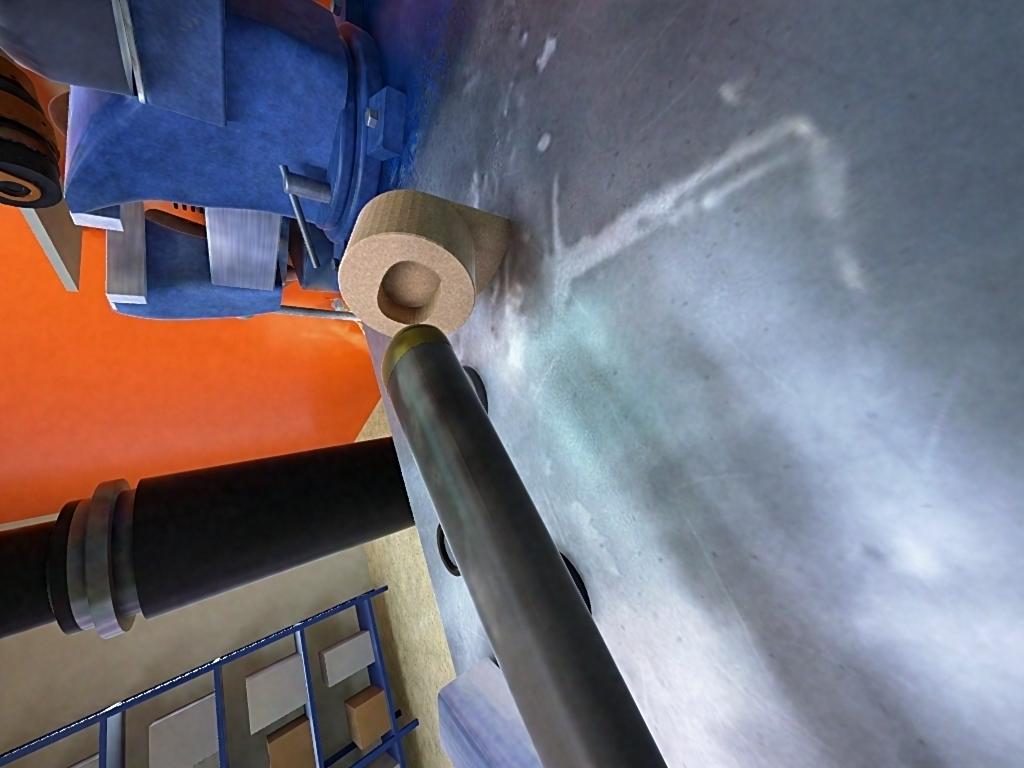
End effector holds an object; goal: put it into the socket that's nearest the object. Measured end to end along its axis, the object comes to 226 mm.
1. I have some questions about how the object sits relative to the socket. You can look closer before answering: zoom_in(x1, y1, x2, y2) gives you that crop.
zoom_in(70, 190, 630, 750)
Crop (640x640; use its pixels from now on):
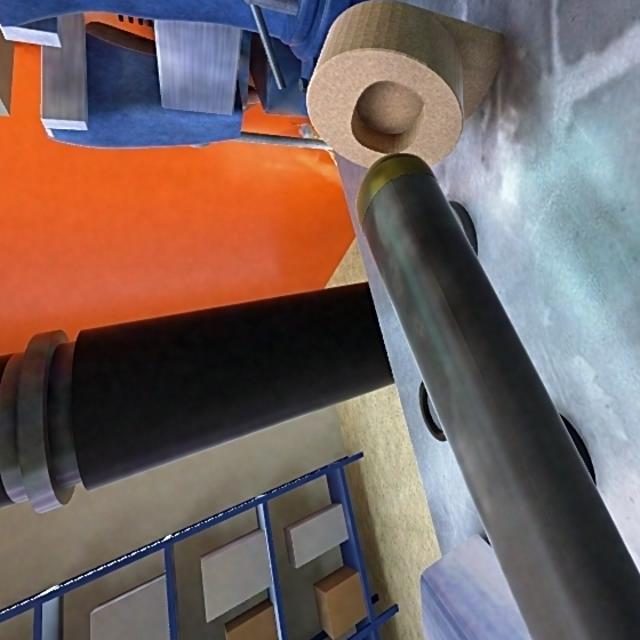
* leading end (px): [388, 183]
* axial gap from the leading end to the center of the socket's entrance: 28.1 mm
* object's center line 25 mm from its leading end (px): [417, 246]
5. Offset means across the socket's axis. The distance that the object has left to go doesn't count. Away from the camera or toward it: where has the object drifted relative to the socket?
Away from it
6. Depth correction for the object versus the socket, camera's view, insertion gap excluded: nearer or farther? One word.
nearer
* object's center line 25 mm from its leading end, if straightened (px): [380, 250]
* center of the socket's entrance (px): [388, 120]
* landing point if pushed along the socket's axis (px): [396, 125]
